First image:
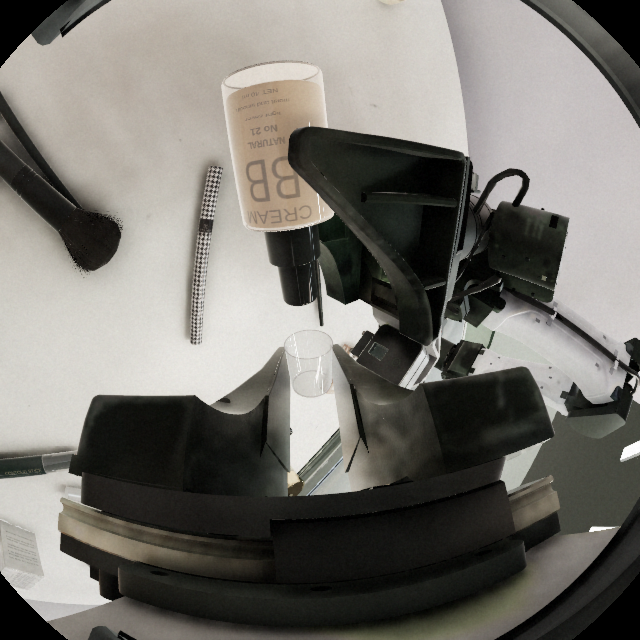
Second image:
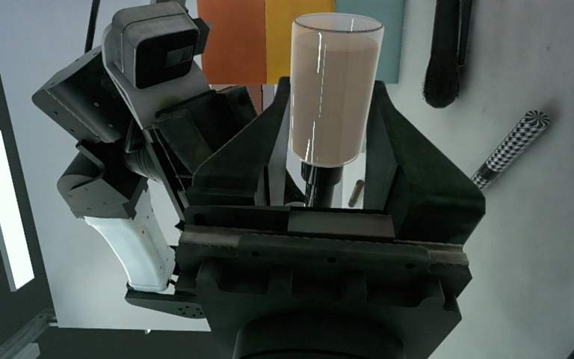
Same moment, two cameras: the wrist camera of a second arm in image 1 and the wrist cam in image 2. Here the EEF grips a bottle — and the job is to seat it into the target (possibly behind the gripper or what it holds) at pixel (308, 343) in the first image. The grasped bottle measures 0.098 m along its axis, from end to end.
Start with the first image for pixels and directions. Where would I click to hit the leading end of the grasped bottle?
(300, 298)
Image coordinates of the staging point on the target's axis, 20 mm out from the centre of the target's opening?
(305, 304)
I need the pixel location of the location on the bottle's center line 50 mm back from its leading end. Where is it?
(285, 189)
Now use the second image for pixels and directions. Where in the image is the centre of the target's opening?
(297, 214)
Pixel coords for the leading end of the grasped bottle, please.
(318, 203)
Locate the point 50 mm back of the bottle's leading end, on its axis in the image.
(326, 126)
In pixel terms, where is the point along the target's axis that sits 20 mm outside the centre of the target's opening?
(299, 191)
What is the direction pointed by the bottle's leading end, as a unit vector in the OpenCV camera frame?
[-0.03, 0.80, 0.59]
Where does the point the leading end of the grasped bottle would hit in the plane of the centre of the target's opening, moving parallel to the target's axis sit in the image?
(315, 222)
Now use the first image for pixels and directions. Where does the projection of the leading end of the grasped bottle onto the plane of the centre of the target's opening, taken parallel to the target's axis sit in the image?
(303, 328)
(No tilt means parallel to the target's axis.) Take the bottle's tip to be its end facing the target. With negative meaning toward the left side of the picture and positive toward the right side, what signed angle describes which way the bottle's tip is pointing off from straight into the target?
+3°
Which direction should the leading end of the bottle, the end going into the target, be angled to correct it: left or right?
left
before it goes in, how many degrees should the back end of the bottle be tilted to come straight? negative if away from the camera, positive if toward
-3°
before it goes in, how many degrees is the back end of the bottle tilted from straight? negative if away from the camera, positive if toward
+3°
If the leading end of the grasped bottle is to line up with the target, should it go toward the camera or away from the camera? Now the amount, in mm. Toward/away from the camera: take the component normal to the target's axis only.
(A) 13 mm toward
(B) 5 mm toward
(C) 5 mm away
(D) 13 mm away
A
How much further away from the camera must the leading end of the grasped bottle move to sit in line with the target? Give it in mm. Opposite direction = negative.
-13
